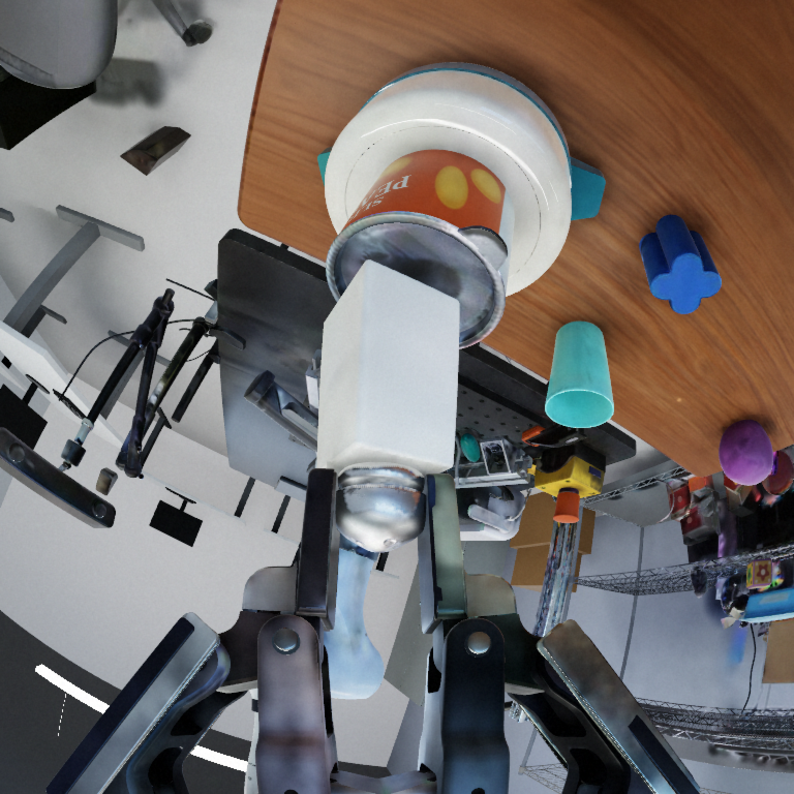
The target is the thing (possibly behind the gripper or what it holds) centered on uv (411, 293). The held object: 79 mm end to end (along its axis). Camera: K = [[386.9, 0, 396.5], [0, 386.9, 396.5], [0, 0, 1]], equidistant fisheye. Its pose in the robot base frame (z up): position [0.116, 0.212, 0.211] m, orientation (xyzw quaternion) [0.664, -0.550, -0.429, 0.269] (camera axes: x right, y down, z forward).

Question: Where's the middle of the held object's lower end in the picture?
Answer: [389, 310]
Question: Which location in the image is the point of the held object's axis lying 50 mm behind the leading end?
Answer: [383, 445]
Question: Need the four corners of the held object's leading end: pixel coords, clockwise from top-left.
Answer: [366, 256], [461, 299], [406, 352], [323, 322]
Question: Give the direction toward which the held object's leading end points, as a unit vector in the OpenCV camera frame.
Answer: [0.02, -0.86, 0.51]
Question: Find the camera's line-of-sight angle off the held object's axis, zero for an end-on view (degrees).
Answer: 46.7°
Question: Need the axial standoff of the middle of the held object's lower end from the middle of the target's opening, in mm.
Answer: 7.2 mm
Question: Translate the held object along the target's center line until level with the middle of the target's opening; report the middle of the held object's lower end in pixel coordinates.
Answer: [395, 296]
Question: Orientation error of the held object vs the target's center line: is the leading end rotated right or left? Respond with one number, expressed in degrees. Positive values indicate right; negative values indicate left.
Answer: -14.2
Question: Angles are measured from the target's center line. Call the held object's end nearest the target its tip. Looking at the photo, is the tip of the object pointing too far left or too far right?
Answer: It's pointing too far left.
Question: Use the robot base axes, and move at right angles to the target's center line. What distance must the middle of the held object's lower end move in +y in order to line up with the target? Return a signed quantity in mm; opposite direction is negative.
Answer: -5.9
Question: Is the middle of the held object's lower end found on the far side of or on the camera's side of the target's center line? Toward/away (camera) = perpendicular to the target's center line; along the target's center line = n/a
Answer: Far side
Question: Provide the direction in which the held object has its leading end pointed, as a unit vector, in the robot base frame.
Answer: [-0.01, 0.25, -0.97]
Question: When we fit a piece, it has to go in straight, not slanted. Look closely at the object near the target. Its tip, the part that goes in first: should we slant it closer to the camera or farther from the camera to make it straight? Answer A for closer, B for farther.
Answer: A
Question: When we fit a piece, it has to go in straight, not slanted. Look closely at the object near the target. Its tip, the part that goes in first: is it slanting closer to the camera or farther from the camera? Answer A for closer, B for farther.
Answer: B
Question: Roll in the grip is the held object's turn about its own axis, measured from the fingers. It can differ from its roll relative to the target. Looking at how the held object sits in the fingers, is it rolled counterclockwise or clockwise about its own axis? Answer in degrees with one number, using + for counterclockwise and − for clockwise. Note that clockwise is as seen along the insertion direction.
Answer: -25.2
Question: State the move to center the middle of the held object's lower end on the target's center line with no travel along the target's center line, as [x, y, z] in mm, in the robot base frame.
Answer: [3.4, -5.9, 0.0]
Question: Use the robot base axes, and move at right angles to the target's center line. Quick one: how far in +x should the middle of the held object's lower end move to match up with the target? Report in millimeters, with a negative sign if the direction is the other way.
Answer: 3.4
